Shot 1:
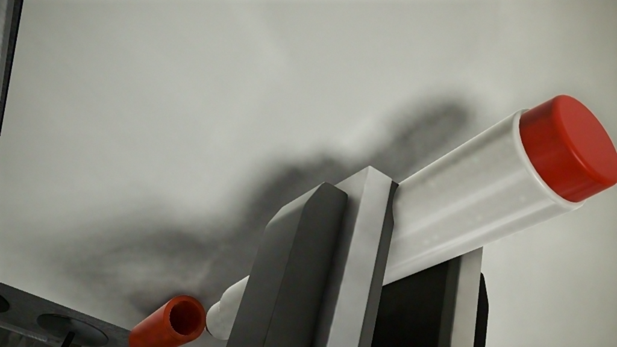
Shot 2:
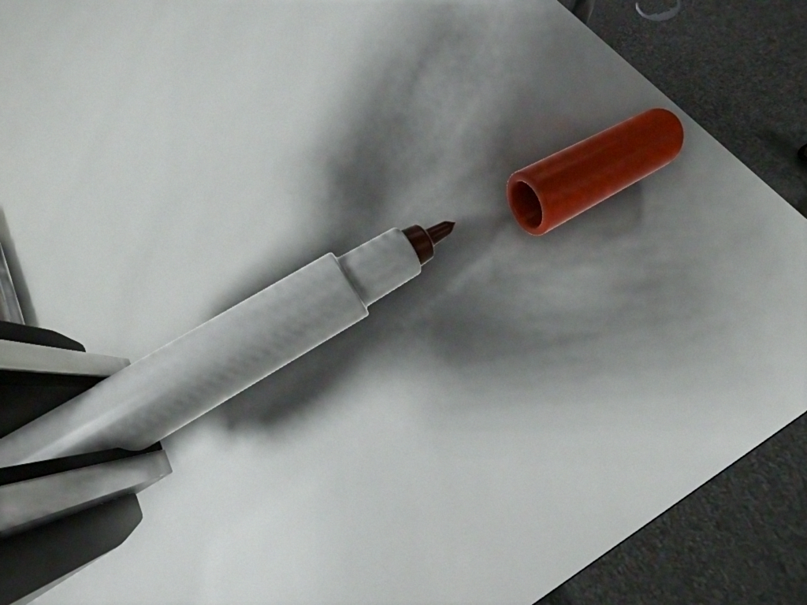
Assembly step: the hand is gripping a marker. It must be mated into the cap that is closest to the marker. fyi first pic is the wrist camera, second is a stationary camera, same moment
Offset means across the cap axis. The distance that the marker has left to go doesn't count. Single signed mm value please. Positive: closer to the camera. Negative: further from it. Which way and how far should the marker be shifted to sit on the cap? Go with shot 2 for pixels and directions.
-7.8
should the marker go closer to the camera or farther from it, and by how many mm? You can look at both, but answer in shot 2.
farther from the camera, 7.8 mm
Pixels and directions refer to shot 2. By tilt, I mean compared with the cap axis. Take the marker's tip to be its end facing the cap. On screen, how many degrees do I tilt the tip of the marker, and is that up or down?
3°, down
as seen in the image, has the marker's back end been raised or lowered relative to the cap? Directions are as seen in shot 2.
it's been lowered.
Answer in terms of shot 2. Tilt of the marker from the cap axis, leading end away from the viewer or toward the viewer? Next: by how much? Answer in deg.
away, 6 deg
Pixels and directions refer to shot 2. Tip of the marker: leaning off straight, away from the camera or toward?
Away
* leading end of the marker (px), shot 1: [207, 328]
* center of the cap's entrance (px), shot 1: [186, 317]
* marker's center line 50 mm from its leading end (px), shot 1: [287, 288]
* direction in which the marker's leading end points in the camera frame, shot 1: [-0.54, 0.43, 0.73]
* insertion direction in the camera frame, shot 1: [-0.62, 0.45, 0.64]
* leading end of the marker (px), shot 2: [455, 222]
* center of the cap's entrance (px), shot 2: [525, 205]
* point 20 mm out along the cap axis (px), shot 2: [452, 243]
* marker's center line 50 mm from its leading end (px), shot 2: [246, 344]
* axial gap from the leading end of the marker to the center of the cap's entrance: 19.4 mm
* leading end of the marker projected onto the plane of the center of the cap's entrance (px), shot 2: [534, 181]
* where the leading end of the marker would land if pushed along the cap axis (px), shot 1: [180, 342]
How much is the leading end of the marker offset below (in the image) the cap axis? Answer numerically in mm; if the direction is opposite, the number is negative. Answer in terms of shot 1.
6.5
